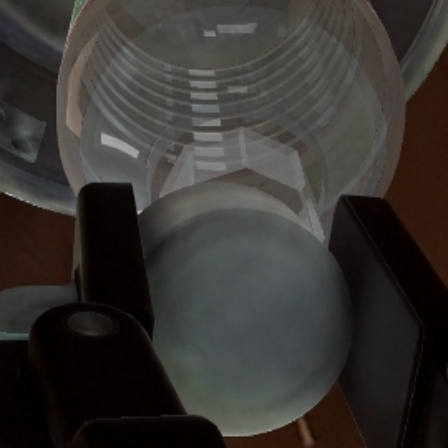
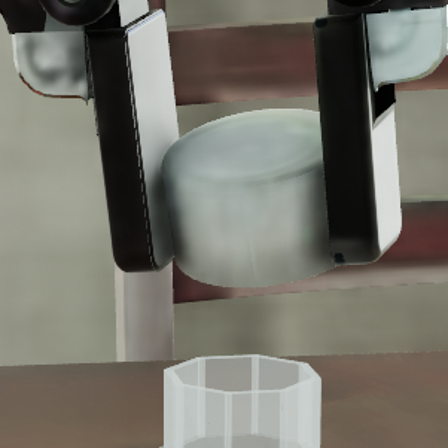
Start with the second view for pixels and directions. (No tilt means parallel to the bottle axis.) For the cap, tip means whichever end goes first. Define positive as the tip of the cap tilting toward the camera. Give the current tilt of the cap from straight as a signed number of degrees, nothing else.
-12.3
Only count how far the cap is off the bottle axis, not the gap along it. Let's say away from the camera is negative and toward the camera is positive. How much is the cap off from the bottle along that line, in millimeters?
+2.7 mm
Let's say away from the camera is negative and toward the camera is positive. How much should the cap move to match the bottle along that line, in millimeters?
-2.7 mm
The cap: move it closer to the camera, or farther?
Farther
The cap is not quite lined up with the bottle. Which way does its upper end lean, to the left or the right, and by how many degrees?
To the left, 8.9°
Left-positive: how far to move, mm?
4.4 mm
